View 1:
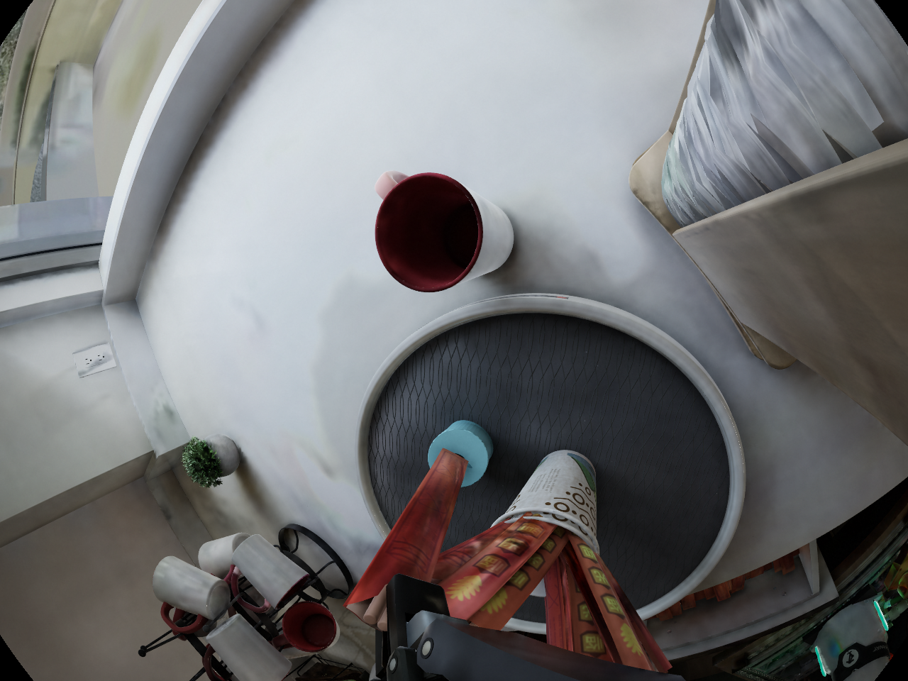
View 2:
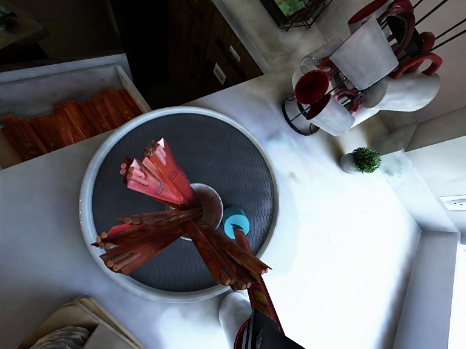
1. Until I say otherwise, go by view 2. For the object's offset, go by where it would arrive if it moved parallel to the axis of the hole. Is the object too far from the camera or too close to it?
Too far from the camera, by 4.7 mm.

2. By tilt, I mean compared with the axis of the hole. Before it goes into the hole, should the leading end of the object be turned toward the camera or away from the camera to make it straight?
toward
